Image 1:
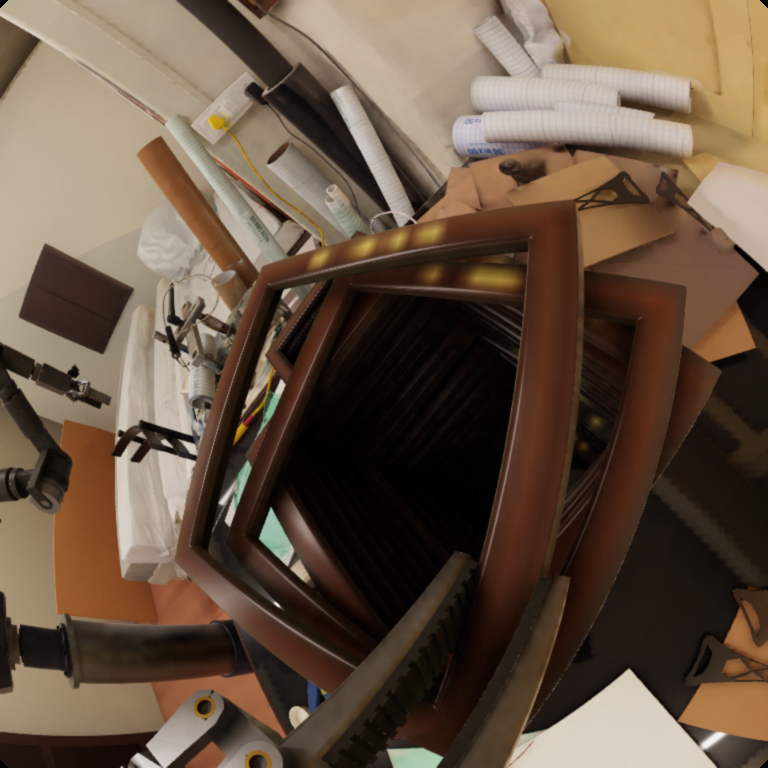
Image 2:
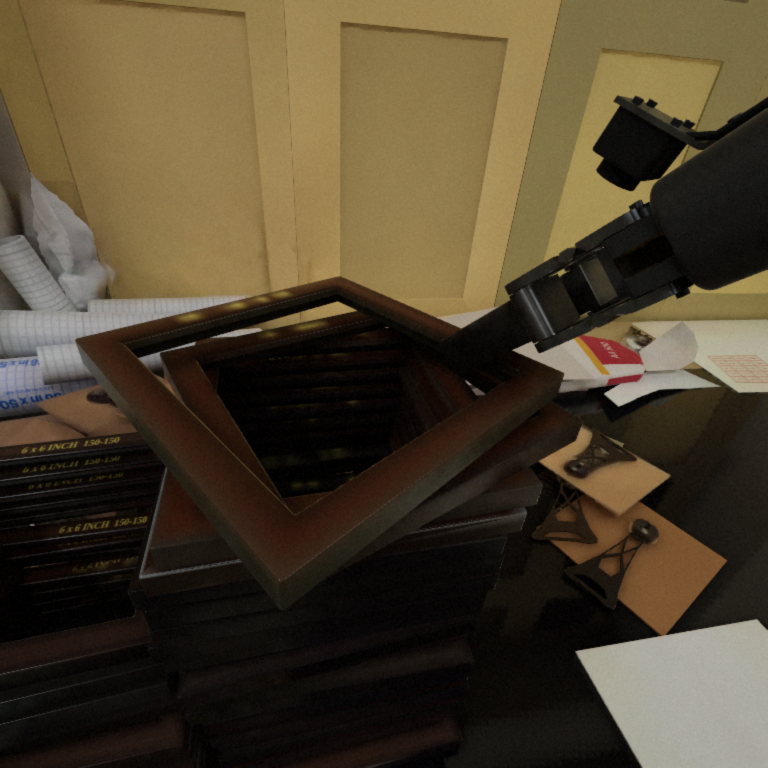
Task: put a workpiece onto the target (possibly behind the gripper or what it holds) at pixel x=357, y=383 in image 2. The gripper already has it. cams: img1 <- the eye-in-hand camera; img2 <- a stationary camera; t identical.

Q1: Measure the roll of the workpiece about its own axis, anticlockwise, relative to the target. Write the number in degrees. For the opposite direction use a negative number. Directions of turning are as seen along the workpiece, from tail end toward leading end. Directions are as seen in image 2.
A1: 10.8

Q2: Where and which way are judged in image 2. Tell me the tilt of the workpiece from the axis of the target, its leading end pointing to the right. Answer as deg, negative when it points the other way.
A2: -0.8

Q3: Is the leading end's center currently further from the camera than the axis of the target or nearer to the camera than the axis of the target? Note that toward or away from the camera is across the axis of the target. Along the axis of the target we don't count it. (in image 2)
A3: Nearer

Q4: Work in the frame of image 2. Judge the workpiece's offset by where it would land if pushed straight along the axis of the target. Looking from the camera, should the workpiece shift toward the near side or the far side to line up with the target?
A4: Far side

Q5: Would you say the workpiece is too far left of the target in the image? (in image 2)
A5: Yes
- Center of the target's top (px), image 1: [399, 458]
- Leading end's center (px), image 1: [340, 439]
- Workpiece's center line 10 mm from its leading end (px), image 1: [323, 433]
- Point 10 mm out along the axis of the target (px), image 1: [385, 454]
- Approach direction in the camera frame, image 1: [0.57, 0.34, 0.75]
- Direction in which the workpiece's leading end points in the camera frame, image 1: [0.55, 0.33, 0.76]
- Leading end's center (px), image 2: [324, 379]
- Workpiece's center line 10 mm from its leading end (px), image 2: [324, 363]
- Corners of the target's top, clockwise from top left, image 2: [158, 352], [392, 302], [585, 419], [273, 584]
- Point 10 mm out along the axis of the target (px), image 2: [358, 368]
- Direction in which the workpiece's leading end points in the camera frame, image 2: [-0.07, 0.84, 0.54]
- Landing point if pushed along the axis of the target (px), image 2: [324, 396]
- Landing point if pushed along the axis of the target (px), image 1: [357, 444]
